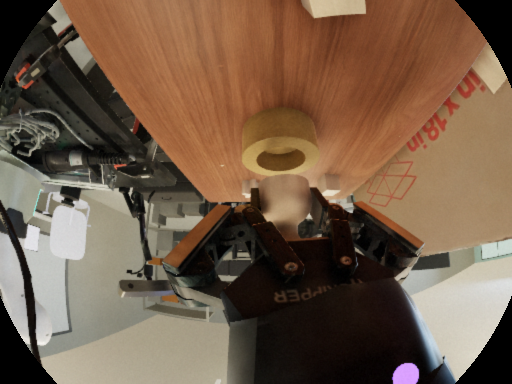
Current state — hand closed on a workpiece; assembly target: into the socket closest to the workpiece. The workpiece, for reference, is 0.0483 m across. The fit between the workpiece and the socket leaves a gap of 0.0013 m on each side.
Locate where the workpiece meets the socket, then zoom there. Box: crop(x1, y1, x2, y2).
crop(200, 70, 380, 250)
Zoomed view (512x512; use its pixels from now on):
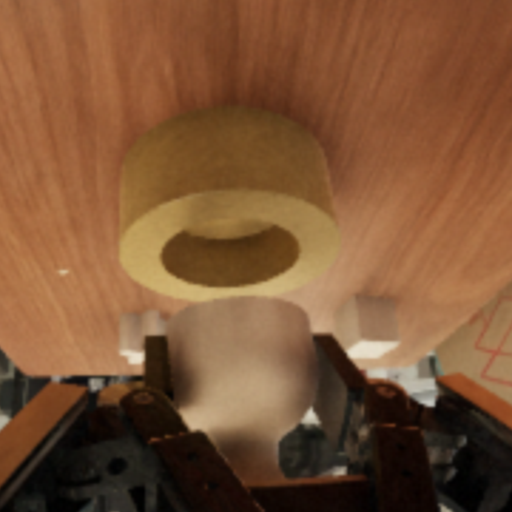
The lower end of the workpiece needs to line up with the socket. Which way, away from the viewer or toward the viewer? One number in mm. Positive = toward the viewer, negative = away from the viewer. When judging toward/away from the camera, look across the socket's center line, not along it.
-12.4
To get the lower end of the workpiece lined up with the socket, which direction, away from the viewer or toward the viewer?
away
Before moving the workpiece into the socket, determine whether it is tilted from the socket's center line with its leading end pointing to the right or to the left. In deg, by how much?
0°
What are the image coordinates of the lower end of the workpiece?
(237, 326)
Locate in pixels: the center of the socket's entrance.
(230, 256)
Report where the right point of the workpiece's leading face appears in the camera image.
(309, 321)
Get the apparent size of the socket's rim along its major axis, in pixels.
140 px
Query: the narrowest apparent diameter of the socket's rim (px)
69 px
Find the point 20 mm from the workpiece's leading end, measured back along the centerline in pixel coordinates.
(241, 387)
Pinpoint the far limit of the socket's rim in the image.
(232, 287)
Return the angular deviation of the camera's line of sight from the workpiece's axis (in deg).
68°
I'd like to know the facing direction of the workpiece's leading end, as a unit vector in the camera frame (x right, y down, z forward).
[-0.01, -0.94, 0.34]
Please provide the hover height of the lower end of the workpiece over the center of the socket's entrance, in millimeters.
32.2 mm
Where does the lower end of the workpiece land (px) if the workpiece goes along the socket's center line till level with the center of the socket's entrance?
(231, 239)
